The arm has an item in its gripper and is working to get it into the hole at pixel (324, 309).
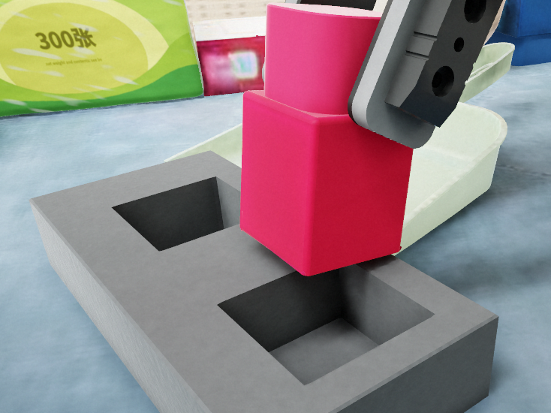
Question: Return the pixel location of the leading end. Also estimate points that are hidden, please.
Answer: (319, 241)
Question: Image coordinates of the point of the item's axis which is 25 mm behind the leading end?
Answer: (326, 150)
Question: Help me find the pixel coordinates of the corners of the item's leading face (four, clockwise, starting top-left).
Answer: (239, 230), (331, 212), (401, 251), (305, 277)
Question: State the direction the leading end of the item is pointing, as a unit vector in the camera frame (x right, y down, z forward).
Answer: [-0.09, 0.89, 0.44]
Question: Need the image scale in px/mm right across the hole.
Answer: 4.2
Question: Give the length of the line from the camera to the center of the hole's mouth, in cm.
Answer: 14.4 cm
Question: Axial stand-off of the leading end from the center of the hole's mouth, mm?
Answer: 4.1 mm
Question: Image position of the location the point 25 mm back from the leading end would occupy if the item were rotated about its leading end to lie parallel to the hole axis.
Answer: (315, 153)
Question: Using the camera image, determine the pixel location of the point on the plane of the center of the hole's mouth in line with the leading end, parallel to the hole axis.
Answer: (320, 254)
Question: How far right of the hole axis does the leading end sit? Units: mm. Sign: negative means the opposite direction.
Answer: -0.1
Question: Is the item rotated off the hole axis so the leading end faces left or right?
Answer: Left
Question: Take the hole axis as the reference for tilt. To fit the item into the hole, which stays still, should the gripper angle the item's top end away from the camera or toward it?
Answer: Angle the top end 5 degrees toward the camera.
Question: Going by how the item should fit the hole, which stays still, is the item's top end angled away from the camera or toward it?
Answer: The top end is angled 5 degrees away from the camera.
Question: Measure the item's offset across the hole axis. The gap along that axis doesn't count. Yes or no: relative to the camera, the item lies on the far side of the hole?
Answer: Yes
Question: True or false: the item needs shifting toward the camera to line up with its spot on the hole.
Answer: True
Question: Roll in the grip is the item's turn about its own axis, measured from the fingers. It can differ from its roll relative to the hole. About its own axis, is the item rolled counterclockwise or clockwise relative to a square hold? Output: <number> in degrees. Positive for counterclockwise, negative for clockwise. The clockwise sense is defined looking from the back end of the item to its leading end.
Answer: 1
